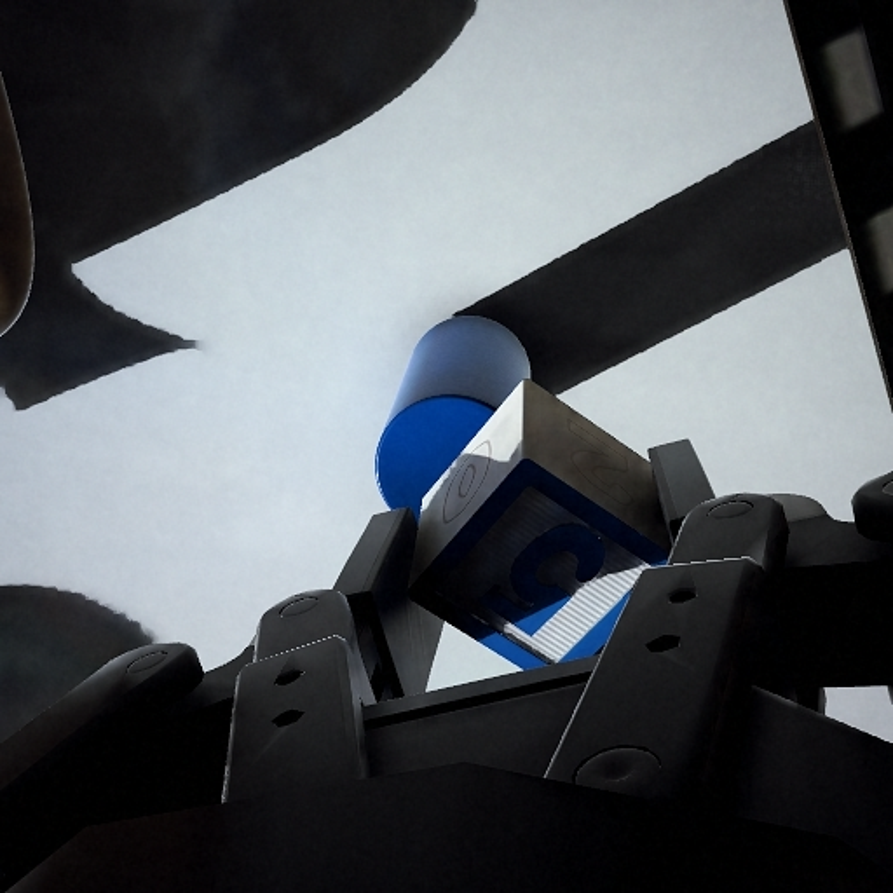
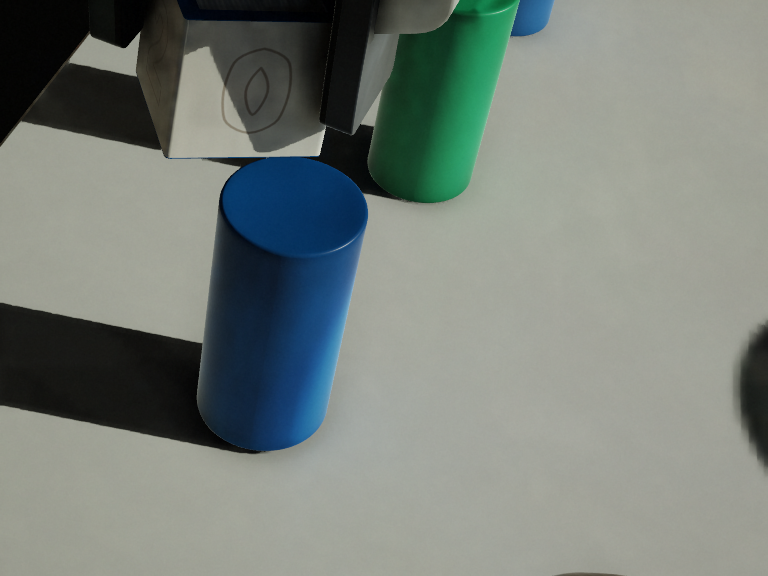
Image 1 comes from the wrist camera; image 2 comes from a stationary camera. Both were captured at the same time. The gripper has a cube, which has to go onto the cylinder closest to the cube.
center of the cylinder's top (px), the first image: (451, 470)
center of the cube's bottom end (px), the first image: (539, 485)
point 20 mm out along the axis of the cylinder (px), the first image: (444, 514)
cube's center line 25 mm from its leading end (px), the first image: (542, 563)
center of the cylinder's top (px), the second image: (294, 203)
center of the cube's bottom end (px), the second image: (226, 112)
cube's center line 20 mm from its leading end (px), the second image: (240, 22)
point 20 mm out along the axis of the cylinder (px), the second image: (306, 124)
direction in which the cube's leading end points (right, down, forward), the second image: [-0.20, 0.75, 0.63]
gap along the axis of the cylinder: 15.1 mm
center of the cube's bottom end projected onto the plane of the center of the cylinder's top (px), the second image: (220, 171)
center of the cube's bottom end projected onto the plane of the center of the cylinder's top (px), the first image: (538, 454)

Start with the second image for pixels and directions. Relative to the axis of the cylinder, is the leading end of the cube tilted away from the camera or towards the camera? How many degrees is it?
towards, 4°

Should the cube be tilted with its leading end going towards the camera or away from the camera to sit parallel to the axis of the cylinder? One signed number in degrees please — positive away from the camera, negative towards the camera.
4

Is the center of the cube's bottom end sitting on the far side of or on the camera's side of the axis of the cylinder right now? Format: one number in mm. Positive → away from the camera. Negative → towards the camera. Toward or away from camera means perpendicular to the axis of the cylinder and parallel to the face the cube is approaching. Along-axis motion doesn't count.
6.5

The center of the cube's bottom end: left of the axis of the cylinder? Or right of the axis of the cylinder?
left

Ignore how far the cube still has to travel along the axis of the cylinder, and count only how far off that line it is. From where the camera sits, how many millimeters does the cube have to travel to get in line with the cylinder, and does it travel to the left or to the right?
15.3 mm, to the right

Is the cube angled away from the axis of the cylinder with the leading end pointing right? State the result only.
no

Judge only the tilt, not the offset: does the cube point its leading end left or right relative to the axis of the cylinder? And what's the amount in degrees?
left, 3°
